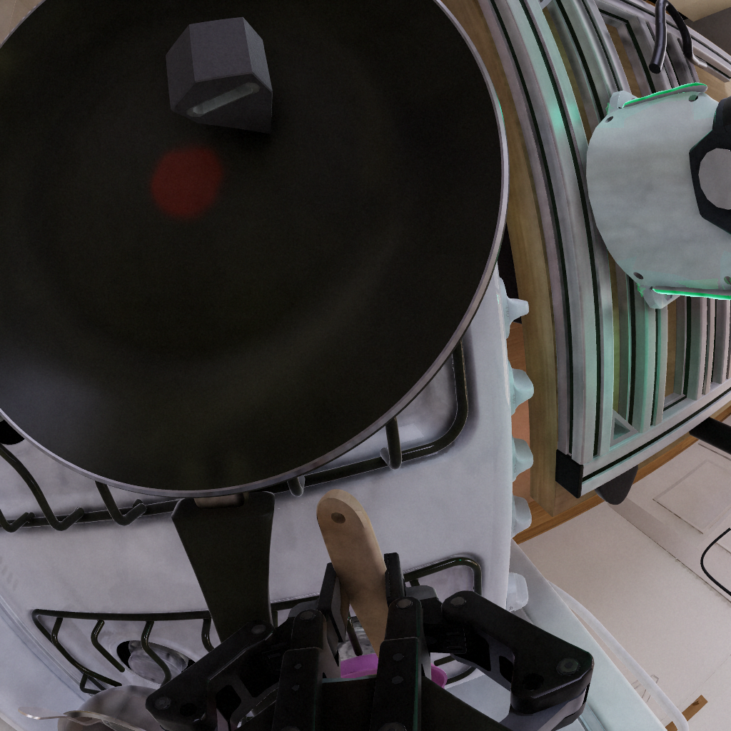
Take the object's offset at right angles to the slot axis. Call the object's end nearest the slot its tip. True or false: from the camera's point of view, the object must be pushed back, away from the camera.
True

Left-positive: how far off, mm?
-5.1 mm
